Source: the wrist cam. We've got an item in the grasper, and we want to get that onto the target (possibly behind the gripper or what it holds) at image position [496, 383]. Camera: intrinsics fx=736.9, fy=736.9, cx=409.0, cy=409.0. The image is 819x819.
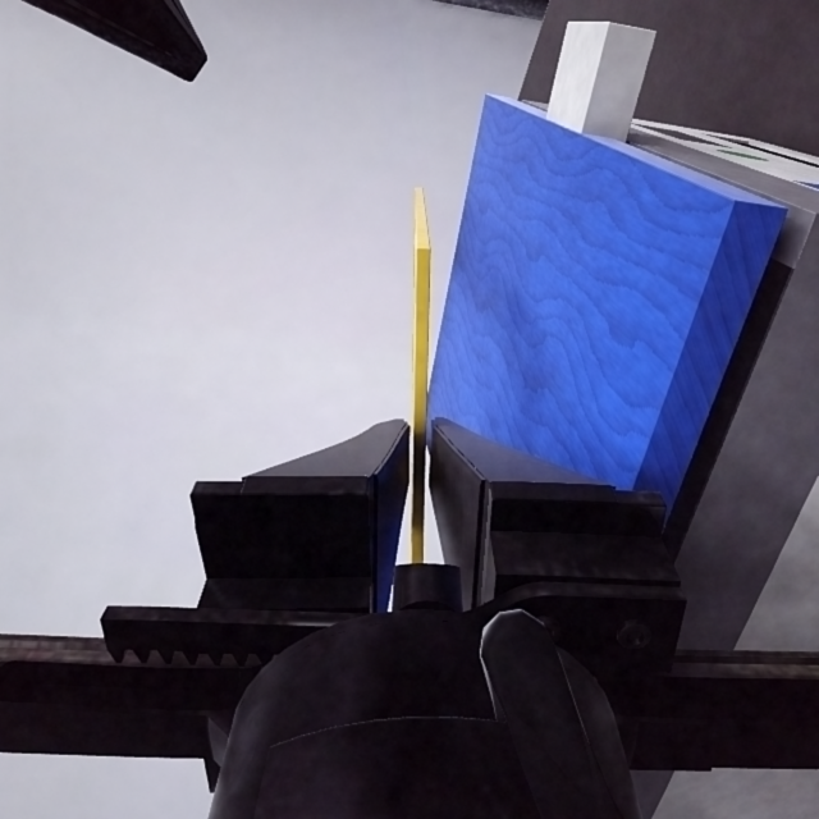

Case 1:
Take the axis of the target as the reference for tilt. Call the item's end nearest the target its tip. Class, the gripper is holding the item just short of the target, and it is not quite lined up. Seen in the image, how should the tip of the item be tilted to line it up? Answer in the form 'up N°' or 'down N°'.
down 5°
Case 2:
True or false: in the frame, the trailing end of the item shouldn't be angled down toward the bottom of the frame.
True
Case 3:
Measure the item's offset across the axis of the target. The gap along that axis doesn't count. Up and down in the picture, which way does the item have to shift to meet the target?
Down
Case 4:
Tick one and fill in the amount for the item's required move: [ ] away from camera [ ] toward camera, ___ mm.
Toward camera, 29.0 mm
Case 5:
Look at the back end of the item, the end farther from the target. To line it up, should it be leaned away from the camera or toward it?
Toward it
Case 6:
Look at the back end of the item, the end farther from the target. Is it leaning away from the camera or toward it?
Away
